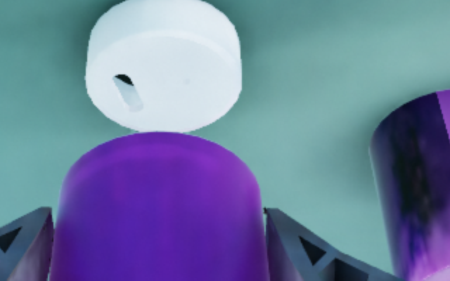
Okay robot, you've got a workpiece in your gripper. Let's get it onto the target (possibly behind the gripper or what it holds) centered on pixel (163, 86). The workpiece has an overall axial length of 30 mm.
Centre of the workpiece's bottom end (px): (159, 200)
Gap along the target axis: 17.1 mm
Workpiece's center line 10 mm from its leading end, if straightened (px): (159, 266)
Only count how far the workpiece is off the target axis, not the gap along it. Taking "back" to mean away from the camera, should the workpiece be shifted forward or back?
forward
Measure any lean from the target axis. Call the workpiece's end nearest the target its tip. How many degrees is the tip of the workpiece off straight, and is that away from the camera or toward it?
5°, away from the camera
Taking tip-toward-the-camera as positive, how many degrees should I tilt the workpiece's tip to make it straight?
5 degrees
